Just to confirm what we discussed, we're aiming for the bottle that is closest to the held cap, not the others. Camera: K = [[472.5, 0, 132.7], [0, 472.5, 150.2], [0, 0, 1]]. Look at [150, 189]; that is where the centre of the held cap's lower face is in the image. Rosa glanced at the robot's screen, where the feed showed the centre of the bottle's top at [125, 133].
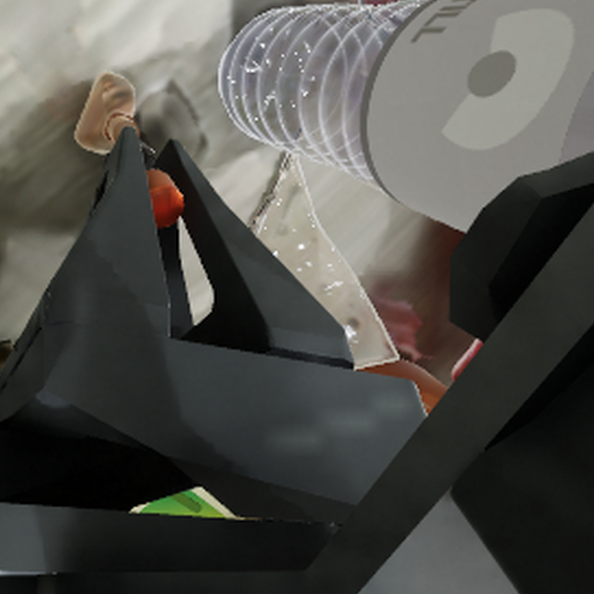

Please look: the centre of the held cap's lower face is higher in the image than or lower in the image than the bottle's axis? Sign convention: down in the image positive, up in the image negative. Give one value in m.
0.0095
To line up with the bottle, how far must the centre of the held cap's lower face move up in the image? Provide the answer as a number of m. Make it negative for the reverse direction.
0.0095
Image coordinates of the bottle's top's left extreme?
[112, 134]
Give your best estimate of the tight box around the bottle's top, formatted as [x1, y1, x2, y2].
[112, 120, 139, 147]
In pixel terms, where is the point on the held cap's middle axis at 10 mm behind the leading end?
[159, 203]
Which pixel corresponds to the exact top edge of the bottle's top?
[125, 120]
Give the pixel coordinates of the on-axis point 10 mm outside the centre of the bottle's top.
[132, 139]
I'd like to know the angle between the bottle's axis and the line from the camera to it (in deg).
17
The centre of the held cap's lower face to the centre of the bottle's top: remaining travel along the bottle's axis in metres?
Unclear at this size: about 0.0270 to 0.0440 m. A closer look would settle it.
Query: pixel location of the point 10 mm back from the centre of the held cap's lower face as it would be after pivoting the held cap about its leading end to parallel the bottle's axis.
[160, 200]
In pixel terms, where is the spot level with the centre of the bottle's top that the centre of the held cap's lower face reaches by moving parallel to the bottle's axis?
[126, 160]
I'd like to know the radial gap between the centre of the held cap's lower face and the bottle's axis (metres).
0.0095
